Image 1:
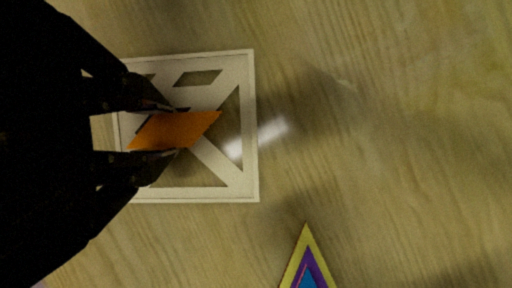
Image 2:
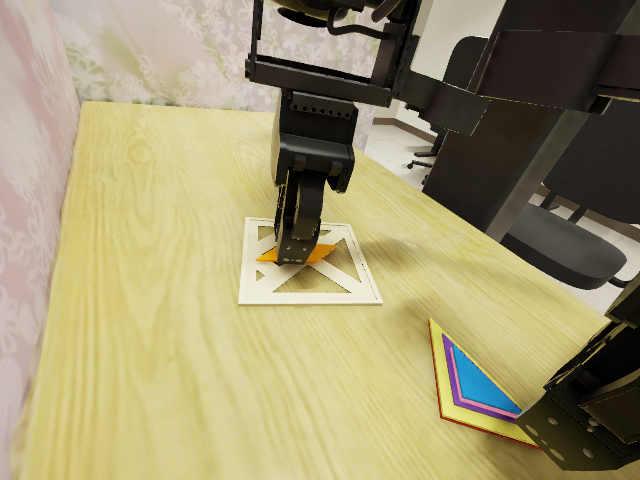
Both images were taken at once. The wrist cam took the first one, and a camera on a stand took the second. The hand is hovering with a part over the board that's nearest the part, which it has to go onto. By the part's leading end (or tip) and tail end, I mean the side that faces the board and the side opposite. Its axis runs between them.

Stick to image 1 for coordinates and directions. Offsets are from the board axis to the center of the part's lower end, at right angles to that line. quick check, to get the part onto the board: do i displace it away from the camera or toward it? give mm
toward the camera, 8 mm
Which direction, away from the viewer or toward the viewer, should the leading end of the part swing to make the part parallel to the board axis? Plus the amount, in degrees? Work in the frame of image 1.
0°
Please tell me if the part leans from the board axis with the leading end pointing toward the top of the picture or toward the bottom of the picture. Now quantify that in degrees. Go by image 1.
0°
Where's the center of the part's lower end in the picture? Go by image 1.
(173, 130)
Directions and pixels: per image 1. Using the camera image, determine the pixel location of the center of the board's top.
(183, 131)
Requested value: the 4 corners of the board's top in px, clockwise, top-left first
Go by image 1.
(112, 64), (248, 53), (254, 197), (126, 198)
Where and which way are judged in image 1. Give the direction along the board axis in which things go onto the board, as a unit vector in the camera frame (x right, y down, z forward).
[0.08, -0.09, 0.99]
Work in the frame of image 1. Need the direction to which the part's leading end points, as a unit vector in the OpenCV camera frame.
[0.08, -0.10, 0.99]
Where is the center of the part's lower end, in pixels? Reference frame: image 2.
(299, 253)
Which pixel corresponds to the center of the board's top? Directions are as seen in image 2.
(306, 256)
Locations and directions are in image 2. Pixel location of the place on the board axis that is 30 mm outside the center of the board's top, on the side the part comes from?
(310, 233)
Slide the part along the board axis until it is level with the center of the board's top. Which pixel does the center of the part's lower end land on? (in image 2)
(299, 255)
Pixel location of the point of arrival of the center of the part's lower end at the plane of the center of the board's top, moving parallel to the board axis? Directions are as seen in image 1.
(175, 130)
